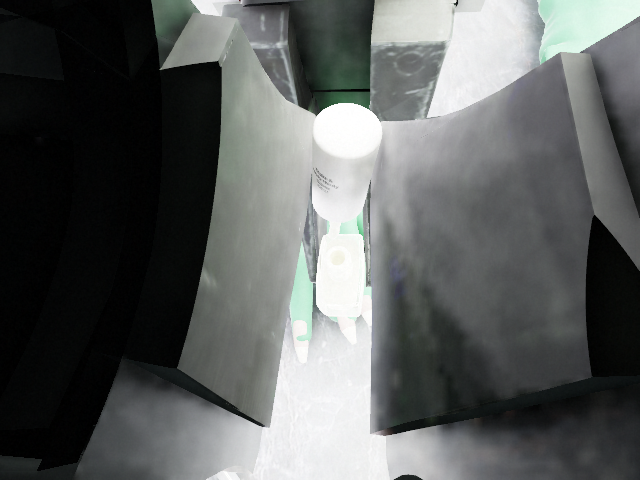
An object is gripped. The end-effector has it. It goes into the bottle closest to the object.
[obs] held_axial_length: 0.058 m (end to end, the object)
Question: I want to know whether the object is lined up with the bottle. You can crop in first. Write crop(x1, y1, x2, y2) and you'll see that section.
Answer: crop(250, 160, 370, 280)
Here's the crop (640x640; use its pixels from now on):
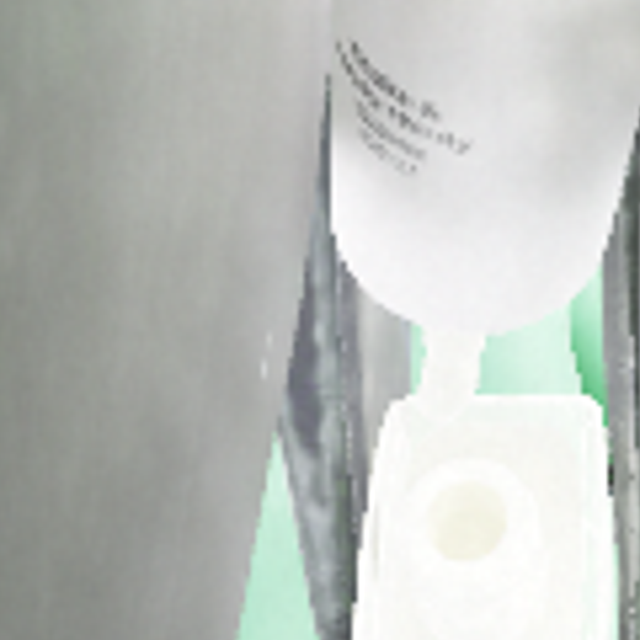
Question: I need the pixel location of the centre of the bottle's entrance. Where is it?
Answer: (465, 519)
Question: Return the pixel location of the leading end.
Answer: (444, 409)
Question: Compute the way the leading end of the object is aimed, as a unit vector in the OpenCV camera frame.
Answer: [-0.02, 0.40, 0.92]
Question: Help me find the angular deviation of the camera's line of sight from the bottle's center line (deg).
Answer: 21.9 deg
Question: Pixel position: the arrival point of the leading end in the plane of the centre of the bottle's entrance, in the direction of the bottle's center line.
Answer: (466, 523)
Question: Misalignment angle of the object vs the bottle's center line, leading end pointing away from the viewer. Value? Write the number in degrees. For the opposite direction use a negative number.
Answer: 1.9
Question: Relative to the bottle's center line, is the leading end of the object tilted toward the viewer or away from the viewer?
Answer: Away
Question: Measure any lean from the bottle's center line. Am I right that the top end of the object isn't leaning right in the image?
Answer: No
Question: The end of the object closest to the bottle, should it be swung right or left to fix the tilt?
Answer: It should be swung right.
